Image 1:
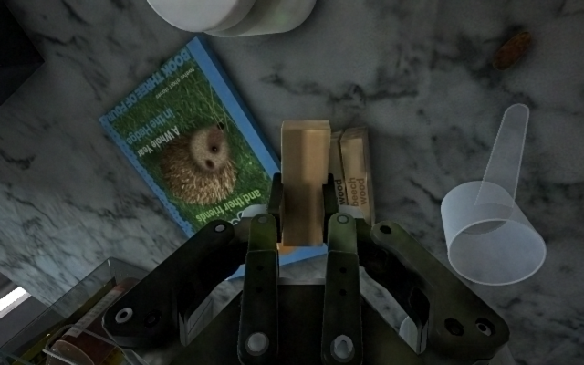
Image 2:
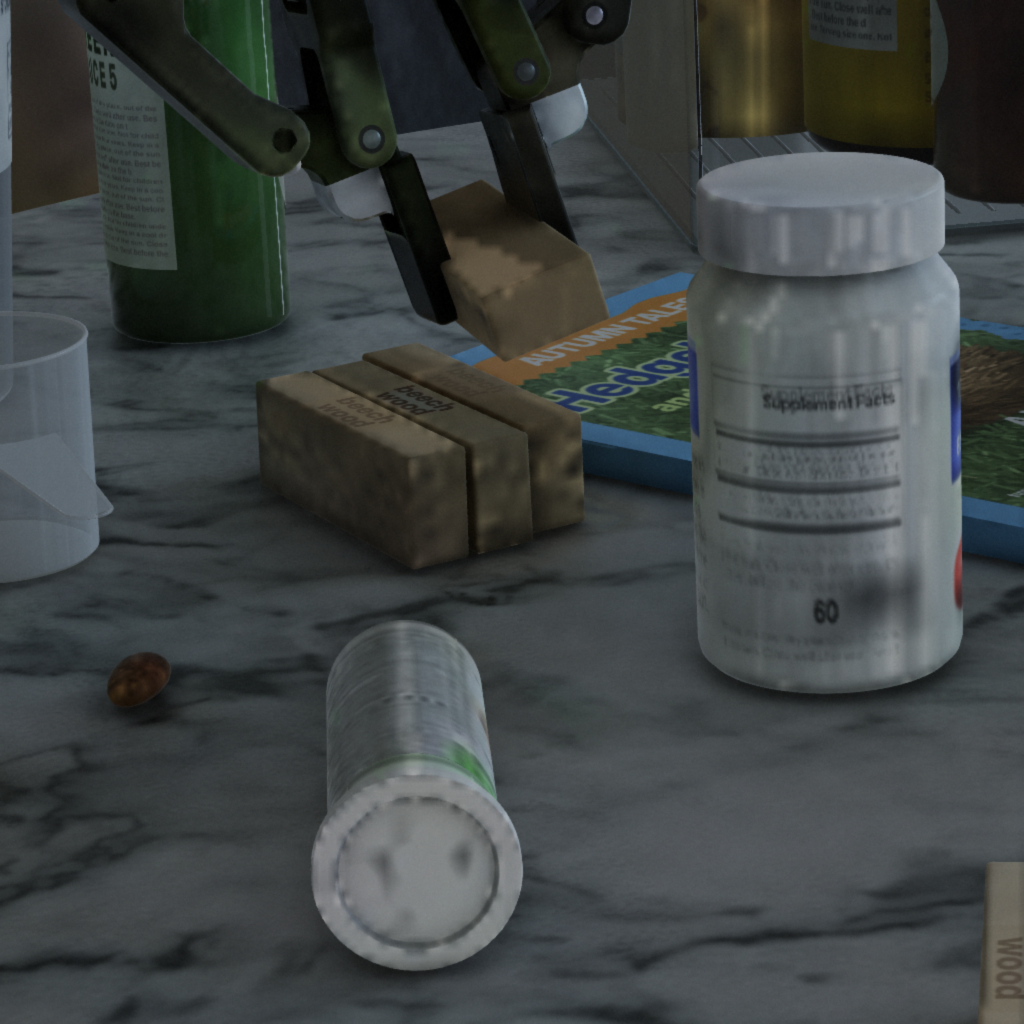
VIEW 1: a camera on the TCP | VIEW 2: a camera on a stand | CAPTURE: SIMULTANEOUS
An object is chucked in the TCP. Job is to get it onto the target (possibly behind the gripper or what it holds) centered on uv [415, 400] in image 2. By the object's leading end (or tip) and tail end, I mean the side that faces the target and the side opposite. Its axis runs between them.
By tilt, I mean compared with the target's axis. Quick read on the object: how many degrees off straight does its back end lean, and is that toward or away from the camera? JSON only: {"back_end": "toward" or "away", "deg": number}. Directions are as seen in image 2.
{"back_end": "toward", "deg": 5}
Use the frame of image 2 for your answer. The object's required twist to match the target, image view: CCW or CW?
CCW
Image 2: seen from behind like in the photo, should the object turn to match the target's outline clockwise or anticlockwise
anticlockwise
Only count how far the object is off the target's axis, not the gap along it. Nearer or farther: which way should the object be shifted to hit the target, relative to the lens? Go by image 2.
Farther
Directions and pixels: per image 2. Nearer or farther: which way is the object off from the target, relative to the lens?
Nearer
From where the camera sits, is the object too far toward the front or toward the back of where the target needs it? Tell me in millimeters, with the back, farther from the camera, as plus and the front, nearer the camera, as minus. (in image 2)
-14.4 mm
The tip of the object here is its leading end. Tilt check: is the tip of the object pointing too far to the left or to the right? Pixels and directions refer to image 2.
right
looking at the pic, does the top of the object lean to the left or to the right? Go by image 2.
left
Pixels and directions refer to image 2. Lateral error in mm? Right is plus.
20.8 mm
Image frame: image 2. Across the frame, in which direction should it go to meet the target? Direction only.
left
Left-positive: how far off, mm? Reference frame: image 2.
-20.8 mm
